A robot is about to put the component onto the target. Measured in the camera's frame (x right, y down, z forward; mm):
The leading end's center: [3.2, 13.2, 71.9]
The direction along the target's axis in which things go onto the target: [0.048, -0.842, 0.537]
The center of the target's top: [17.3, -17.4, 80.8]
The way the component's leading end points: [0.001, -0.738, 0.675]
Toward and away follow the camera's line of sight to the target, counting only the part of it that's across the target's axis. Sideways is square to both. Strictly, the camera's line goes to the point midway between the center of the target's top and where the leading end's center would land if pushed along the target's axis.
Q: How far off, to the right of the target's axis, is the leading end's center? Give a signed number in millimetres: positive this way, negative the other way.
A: -13.7
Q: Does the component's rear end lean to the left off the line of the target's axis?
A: no
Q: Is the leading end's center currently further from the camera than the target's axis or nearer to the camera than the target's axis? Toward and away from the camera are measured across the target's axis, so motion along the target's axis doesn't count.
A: further
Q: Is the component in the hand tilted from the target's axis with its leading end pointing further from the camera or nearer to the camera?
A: further
